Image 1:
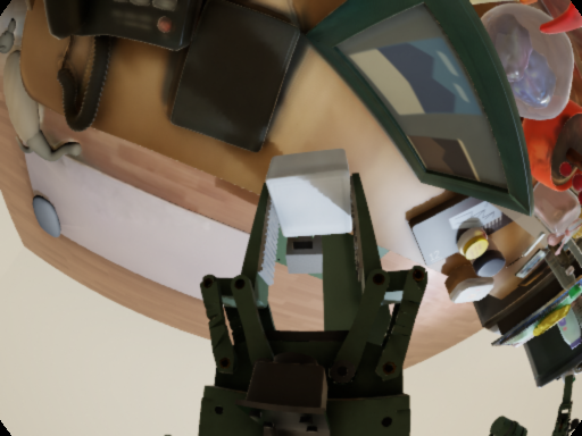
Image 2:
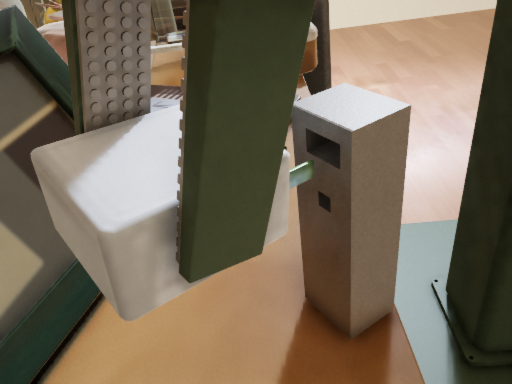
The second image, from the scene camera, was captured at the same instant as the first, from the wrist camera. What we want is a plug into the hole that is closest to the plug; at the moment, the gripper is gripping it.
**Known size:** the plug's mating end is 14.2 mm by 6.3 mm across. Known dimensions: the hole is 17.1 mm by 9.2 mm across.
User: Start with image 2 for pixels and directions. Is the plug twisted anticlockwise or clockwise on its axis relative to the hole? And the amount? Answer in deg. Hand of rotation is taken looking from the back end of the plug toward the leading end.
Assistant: 3° clockwise
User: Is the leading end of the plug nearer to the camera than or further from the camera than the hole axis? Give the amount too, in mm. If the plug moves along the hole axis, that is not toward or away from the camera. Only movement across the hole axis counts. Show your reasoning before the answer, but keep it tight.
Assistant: Image 2: leading end at (298, 161), hole at (322, 148)
Image 1: leading end at (305, 236), hole at (302, 245)
Let g be the gap along the axis, d the offset away from image 2's camera, and s the offset downward in image 2
s ≈ 0.6 mm
In image 2 it looks 8.8 mm out along the axis: 0.83 g + 0.56 d = 8.8
In image 1 it looks 2.9 mm across the axis (right is positive): 0.85 d - 0.52 s = 2.9
Solving: g = 8.1 mm, d = 3.8 mm
Final answer: 3.8 mm further
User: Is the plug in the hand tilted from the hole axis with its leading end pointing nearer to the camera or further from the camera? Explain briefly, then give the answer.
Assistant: If it were straight, the plug would be seen about 59° from end-on
It's seen about 52° from end-on
Its back end leans 59 - 52 = 7° nearer to the camera, so its leading end points further from the camera
Final answer: Further
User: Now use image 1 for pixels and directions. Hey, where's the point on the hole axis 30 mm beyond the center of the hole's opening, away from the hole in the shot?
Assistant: (300, 218)
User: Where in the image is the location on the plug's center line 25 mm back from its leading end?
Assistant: (300, 214)
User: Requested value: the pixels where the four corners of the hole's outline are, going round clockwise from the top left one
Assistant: (292, 241), (312, 241), (312, 248), (292, 249)
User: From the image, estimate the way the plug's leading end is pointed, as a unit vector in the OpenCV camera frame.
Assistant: [0.20, 0.71, 0.67]
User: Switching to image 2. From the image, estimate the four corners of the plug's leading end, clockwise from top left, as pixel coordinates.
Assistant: (284, 145), (314, 160), (313, 177), (283, 161)
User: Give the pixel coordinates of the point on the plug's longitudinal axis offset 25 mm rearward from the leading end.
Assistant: (239, 188)
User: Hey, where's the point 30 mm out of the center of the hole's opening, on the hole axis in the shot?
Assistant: (246, 182)
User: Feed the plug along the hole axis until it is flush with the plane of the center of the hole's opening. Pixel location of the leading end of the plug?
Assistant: (317, 152)
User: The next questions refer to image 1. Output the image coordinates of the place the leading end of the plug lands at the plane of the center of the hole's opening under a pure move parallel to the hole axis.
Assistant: (305, 242)
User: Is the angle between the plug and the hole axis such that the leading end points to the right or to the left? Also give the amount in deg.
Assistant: 7° right
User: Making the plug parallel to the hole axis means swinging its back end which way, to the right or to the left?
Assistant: Right
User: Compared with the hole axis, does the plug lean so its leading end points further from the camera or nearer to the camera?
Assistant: Further
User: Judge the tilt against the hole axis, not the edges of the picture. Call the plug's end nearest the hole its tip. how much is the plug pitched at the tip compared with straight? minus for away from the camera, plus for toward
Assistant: -4°
